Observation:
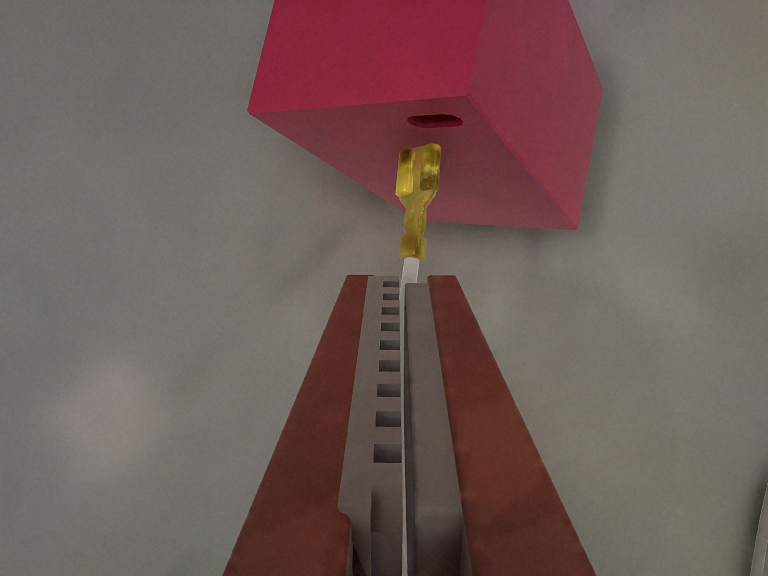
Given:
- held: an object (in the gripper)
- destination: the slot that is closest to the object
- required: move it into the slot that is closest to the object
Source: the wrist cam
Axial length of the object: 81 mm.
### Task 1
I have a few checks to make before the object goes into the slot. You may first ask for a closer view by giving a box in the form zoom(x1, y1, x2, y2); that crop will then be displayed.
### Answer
zoom(290, 70, 540, 320)
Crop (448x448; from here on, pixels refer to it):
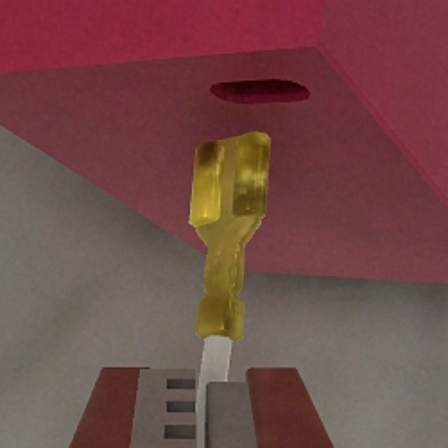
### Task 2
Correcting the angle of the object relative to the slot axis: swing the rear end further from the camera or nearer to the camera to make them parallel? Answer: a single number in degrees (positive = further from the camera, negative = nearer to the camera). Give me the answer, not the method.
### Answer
8
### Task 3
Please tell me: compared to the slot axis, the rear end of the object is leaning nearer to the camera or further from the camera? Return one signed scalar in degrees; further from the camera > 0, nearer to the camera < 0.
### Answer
-8
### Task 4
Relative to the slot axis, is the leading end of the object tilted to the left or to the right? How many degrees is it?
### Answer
left, 9°
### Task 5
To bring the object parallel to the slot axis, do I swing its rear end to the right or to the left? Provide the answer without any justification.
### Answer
left
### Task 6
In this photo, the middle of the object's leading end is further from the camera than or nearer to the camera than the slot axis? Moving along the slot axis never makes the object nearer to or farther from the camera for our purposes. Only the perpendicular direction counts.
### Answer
further
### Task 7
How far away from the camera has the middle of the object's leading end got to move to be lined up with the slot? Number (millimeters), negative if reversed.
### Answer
-6.6
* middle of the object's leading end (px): (232, 136)
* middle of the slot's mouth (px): (259, 92)
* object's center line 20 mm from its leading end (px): (225, 357)
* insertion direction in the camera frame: [0.21, -0.97, 0.10]
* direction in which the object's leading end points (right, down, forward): [0.05, -0.97, 0.24]
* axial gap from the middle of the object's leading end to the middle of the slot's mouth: 1.6 mm
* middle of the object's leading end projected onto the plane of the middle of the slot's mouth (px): (236, 119)
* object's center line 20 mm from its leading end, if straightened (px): (184, 359)
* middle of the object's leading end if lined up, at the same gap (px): (255, 110)
